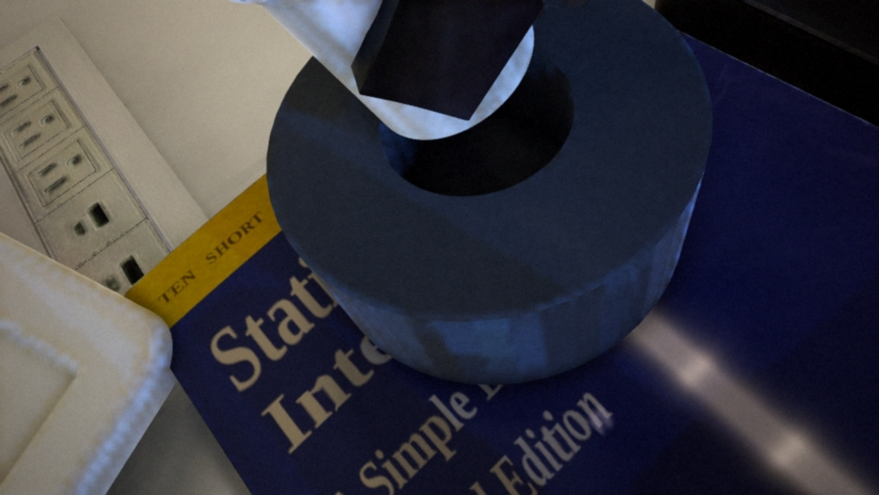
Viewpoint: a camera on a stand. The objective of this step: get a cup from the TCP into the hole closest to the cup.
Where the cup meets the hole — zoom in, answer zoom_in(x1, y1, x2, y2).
zoom_in(280, 0, 710, 430)
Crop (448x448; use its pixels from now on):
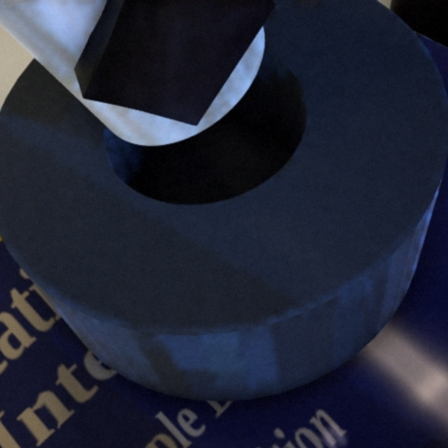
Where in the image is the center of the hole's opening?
[202, 118]
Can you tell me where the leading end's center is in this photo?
[179, 69]
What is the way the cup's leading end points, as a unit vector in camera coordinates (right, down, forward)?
[0.45, 0.40, 0.80]
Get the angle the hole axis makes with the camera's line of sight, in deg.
42.1
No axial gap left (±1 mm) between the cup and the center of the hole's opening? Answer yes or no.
No
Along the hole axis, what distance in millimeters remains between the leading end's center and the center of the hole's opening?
12 mm
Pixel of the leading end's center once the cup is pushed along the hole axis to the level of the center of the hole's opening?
[189, 109]
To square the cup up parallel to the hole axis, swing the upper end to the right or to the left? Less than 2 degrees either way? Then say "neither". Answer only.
Right
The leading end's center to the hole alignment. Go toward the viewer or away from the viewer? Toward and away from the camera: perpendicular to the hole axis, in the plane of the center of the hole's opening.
Toward
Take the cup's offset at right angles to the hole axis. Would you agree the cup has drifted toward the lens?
No
